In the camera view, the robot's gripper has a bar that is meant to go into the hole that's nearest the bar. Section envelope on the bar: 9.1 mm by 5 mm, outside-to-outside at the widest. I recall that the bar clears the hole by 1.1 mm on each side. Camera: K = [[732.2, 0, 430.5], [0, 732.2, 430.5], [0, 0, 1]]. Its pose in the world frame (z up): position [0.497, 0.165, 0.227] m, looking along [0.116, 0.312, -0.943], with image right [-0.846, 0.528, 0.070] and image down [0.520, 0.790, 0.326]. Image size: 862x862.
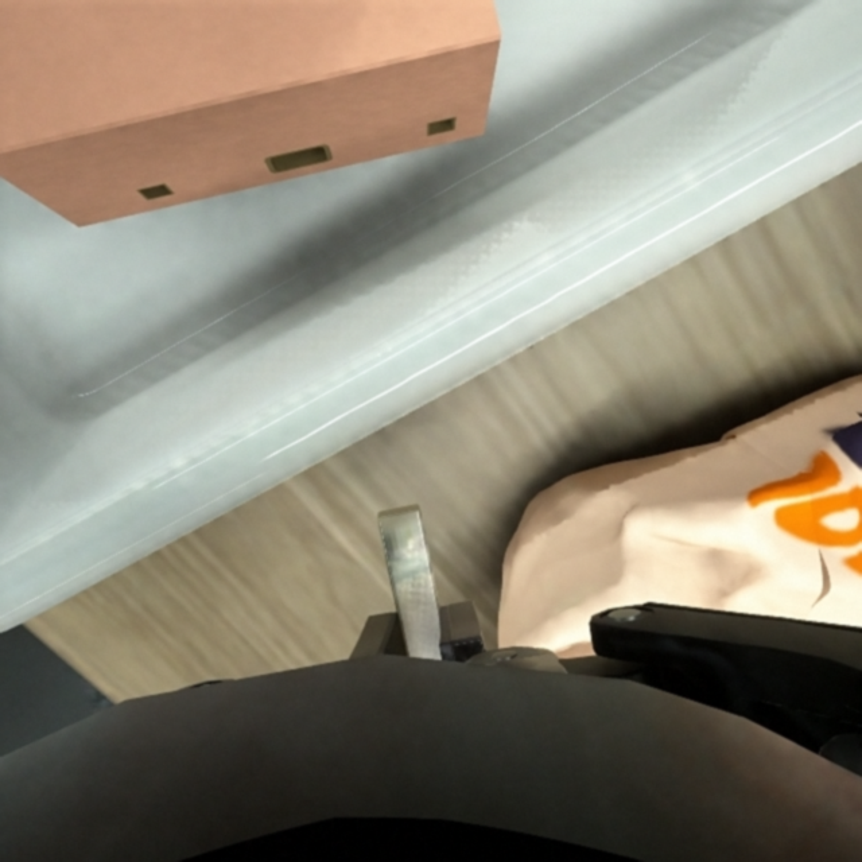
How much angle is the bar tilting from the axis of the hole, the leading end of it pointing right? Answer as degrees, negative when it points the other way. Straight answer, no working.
1.3
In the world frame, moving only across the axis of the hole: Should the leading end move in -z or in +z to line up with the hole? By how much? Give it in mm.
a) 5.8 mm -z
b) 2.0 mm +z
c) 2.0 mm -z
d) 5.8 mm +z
b
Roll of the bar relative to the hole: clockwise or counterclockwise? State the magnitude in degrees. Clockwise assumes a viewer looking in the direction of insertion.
Clockwise, 0.6°
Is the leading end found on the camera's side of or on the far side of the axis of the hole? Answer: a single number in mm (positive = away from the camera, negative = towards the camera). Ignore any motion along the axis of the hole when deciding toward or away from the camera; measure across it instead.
1.8
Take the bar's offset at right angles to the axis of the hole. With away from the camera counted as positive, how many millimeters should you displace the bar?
-1.8 mm
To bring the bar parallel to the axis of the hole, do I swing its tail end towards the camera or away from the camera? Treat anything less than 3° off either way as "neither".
Towards
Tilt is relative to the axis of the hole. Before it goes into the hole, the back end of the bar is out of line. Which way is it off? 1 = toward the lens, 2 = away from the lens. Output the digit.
2
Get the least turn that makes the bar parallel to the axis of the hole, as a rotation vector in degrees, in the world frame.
[9, -4, 2]
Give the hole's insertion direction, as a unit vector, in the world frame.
[-0.31, -0.88, -0.36]
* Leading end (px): [398, 509]
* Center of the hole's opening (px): [299, 159]
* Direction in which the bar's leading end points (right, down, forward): [-0.19, -0.97, -0.15]
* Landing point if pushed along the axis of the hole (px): [316, 159]
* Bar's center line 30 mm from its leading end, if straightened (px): [430, 650]
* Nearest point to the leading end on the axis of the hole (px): [381, 514]
